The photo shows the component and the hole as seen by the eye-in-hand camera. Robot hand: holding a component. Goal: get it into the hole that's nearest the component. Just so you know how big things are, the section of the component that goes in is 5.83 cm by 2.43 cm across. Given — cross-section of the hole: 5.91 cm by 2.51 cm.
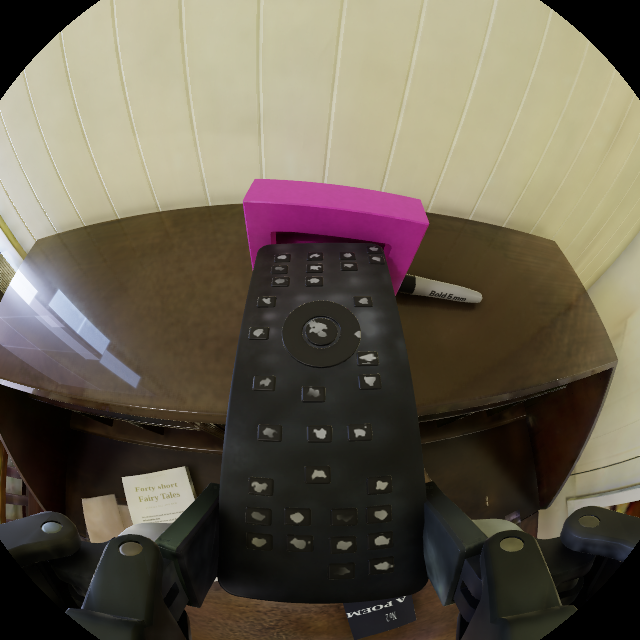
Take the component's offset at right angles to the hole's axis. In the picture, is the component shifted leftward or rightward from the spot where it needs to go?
It's shifted leftward.

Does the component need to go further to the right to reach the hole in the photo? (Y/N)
Y

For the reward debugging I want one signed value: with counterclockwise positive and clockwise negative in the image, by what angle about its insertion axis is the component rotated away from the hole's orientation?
5°

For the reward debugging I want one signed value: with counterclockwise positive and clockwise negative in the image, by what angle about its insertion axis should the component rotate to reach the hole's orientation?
-5°

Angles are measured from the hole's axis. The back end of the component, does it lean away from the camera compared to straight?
No

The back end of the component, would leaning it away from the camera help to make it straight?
Yes

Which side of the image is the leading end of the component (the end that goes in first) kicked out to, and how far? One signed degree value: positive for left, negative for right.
5°
